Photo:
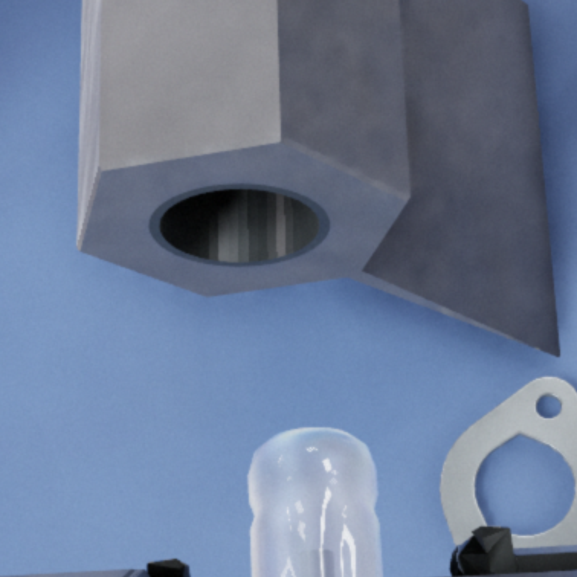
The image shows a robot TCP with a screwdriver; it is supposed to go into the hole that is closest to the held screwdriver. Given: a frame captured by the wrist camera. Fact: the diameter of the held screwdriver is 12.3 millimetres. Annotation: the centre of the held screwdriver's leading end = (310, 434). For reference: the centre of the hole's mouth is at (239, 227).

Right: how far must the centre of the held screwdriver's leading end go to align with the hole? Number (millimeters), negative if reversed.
-7
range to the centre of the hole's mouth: 16.9 cm
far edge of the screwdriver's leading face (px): (309, 451)
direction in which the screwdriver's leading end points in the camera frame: [-0.06, -0.94, 0.34]
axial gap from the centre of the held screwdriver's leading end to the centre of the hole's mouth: 26 mm
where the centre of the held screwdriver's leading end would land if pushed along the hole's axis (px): (302, 193)
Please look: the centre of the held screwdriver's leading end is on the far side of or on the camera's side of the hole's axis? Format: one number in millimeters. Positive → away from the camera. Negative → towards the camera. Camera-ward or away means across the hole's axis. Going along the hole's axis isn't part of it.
-7
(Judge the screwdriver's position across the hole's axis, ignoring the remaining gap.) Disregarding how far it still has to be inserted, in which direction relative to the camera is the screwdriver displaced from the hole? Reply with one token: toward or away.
toward
